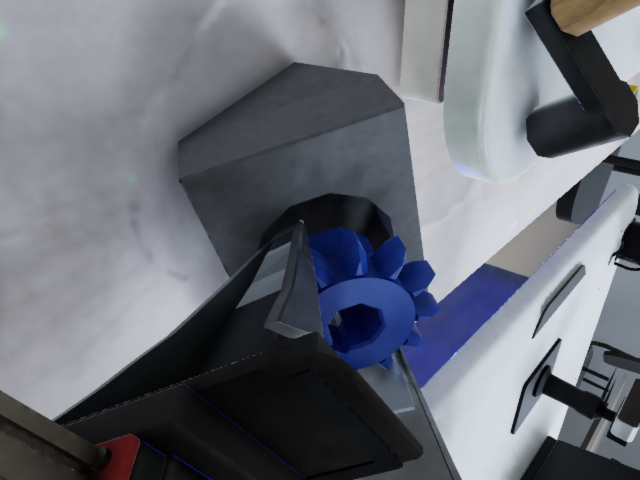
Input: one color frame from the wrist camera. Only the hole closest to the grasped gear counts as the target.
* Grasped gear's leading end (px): [331, 263]
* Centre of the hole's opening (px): [326, 254]
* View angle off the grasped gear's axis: 38°
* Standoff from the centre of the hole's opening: 2.0 mm
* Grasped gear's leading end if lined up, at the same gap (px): [328, 258]
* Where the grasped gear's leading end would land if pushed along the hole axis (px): [330, 259]
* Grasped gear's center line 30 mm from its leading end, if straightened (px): [359, 333]
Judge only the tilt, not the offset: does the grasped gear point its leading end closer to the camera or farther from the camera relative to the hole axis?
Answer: Farther
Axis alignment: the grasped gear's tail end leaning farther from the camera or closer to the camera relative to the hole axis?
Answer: Closer
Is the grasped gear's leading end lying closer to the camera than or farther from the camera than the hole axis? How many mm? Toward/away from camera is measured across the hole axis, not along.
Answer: Farther, 2.5 mm
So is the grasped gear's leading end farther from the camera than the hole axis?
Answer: Yes
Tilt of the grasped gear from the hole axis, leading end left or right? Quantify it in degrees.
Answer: 0°
